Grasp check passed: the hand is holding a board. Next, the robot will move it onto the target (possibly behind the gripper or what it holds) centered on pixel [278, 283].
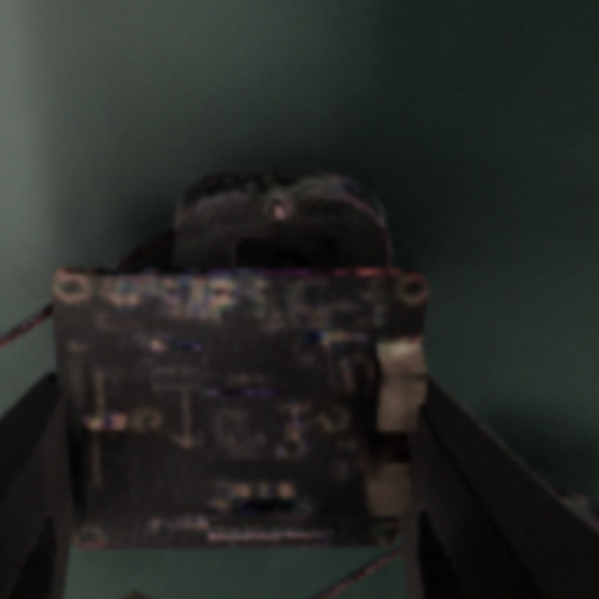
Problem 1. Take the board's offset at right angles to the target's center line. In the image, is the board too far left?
Yes
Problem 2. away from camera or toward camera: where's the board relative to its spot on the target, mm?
away from camera, 8.2 mm
